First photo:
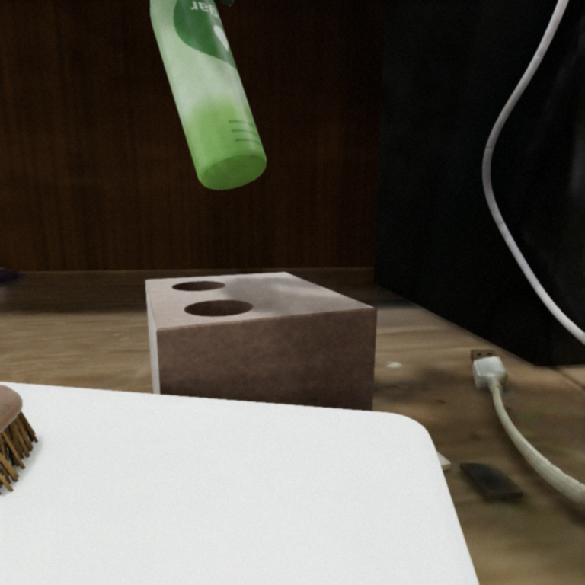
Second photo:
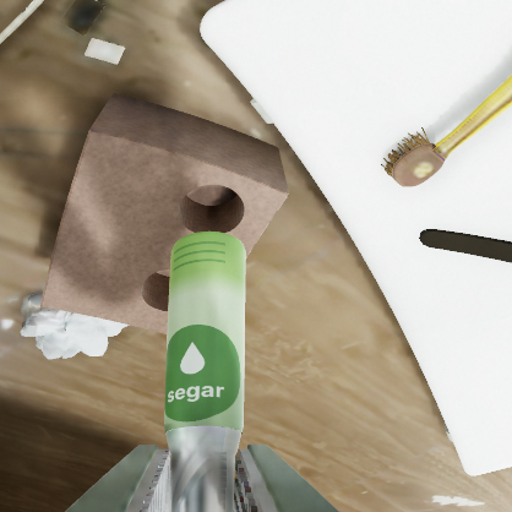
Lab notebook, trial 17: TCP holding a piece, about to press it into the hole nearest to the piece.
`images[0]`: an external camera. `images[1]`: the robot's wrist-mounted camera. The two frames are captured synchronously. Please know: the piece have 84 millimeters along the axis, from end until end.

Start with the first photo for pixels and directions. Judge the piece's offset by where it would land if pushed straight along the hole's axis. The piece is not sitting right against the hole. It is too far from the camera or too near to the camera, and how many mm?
Too near to the camera, by 7.0 mm.

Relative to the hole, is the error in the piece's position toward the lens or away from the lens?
Toward the lens

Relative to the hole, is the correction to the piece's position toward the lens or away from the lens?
Away from the lens

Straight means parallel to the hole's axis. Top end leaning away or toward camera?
away

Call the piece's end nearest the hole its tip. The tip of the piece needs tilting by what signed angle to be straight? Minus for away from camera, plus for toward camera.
-21°

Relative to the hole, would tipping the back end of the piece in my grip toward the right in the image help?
Yes

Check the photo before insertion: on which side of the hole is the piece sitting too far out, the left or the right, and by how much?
The right, 5.4 mm

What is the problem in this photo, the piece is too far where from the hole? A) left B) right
B
